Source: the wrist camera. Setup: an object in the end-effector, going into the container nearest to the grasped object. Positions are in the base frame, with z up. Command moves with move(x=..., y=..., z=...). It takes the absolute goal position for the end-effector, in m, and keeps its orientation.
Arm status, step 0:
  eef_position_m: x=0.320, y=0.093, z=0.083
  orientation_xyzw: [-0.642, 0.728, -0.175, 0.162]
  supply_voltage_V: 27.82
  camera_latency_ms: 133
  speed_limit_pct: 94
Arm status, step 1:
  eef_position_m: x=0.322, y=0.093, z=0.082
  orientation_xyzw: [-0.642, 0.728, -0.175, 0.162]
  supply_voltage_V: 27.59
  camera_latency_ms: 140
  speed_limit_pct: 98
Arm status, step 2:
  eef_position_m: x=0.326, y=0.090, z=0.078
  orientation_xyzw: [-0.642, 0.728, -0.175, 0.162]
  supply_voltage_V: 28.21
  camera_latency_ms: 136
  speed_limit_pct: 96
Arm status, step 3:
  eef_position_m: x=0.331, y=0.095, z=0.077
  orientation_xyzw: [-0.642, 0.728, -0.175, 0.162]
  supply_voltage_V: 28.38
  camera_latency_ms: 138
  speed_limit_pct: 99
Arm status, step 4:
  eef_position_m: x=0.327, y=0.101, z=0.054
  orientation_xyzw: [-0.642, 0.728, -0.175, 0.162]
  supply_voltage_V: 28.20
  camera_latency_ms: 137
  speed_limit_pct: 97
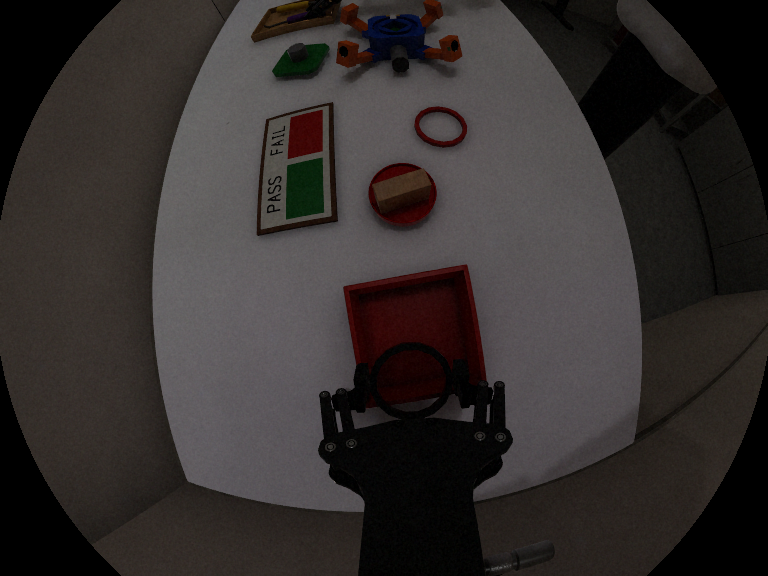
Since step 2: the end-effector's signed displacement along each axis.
x=0.001, y=0.011, z=-0.024
